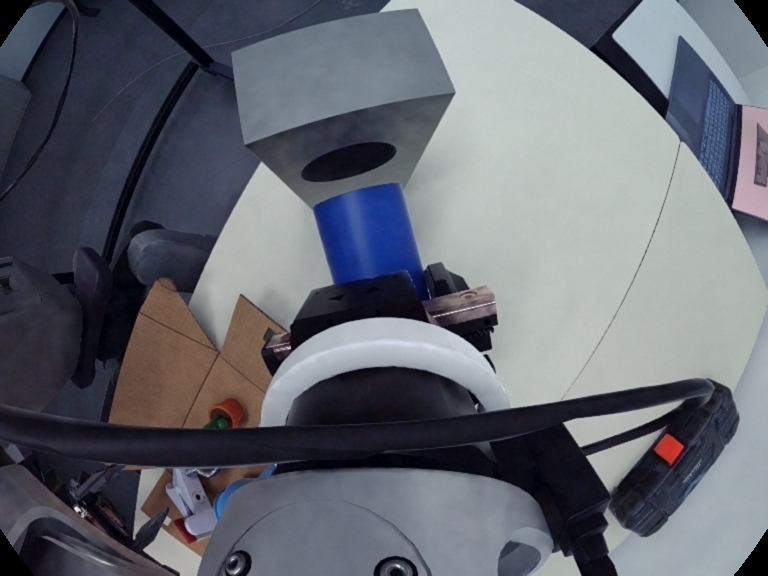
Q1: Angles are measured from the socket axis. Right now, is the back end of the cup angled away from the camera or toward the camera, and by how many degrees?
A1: Away from the camera, 5 degrees

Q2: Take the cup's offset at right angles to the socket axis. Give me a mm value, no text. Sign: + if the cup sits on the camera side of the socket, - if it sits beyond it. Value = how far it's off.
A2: -5
